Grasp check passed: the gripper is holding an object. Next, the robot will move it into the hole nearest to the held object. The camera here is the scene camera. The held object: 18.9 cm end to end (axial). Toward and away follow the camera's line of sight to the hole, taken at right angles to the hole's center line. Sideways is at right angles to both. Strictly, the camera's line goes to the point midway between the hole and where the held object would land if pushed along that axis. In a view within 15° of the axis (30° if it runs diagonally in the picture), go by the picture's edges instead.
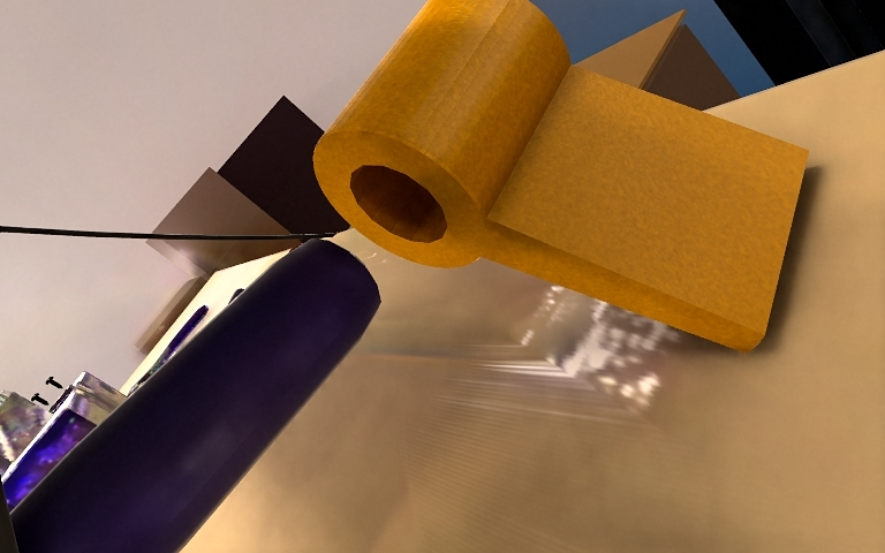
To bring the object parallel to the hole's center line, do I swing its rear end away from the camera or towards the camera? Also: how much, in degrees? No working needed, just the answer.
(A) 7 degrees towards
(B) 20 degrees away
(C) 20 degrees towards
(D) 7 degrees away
D

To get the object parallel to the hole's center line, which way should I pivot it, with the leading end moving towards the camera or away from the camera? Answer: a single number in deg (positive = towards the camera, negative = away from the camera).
7

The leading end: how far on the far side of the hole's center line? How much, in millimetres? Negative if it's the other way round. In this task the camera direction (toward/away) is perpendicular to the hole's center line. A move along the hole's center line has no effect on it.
-3

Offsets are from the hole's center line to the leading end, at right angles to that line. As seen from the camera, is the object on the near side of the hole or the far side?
near

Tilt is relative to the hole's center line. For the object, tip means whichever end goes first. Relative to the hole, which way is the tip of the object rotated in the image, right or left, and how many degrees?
Right, 8 degrees

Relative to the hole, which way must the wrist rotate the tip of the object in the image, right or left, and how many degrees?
Left, 8 degrees
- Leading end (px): x=347, y=269
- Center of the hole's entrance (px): x=397, y=206
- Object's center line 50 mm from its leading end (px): x=156, y=473
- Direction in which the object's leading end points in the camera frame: [0.51, -0.64, 0.57]
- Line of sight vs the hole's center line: 59 degrees
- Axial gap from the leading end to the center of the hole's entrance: 21 mm
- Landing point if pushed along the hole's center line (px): x=395, y=195
